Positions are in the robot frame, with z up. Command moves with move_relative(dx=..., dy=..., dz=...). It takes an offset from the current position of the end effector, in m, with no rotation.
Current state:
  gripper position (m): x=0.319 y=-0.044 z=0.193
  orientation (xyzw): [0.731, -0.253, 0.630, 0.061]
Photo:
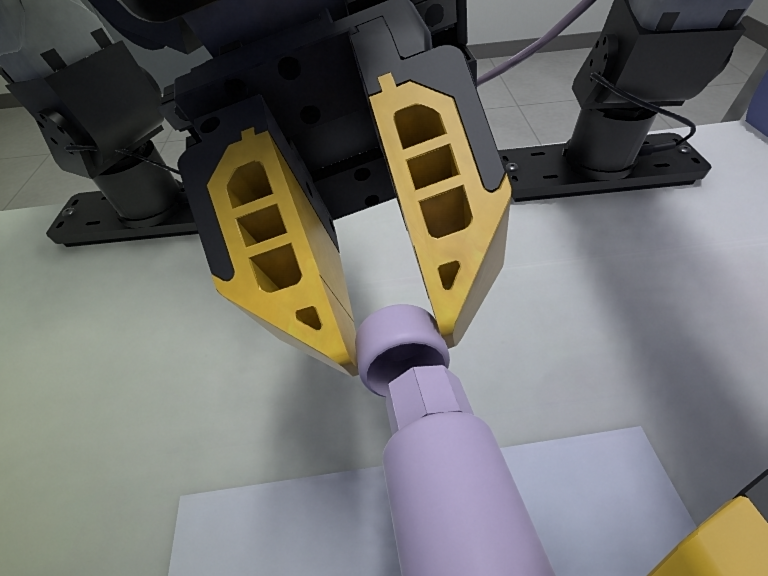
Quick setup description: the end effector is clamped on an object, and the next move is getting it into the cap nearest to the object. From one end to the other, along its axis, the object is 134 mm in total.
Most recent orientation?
[0.731, -0.253, 0.630, 0.061]
